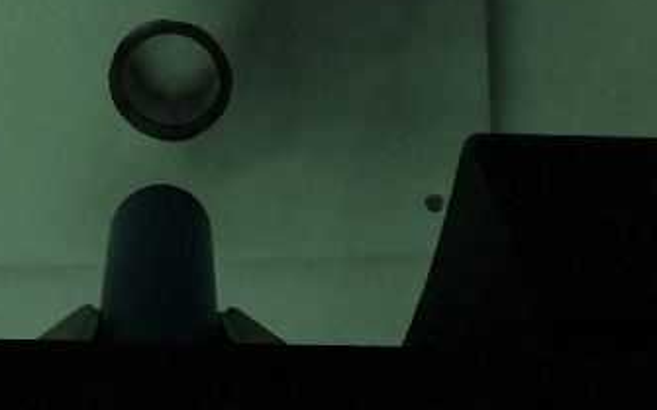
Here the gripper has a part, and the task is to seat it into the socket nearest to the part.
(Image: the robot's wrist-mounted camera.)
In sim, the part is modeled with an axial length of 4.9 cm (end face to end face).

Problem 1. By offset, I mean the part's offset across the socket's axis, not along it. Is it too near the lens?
No
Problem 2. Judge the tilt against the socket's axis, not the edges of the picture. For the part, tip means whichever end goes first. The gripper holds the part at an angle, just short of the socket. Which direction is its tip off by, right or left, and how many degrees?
Left, 4 degrees
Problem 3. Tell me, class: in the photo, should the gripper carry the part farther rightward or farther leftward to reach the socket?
It should carry it farther leftward.
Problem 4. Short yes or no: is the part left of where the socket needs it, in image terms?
No
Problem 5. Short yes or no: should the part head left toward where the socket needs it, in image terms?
Yes
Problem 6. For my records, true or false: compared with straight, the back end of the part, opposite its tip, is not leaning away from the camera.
True
